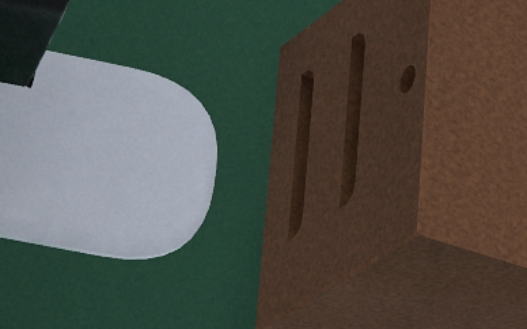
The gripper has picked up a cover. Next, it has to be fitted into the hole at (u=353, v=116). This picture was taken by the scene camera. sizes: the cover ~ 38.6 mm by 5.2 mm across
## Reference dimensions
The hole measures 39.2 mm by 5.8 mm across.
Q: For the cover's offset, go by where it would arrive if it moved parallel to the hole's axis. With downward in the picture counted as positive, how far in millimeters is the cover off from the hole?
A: +19.8 mm

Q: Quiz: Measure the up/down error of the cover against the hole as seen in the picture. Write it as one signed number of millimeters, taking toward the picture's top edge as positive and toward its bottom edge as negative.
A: -19.8 mm

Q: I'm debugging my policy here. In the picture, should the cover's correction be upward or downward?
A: Upward

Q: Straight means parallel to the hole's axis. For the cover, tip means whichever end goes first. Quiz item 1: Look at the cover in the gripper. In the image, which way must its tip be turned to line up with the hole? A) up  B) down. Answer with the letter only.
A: B

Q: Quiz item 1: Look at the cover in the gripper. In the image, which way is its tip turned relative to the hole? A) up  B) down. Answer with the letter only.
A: A

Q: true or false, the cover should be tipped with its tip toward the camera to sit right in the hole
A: false

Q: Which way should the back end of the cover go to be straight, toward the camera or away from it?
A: Toward the camera, by 14°.

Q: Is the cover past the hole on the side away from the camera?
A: No
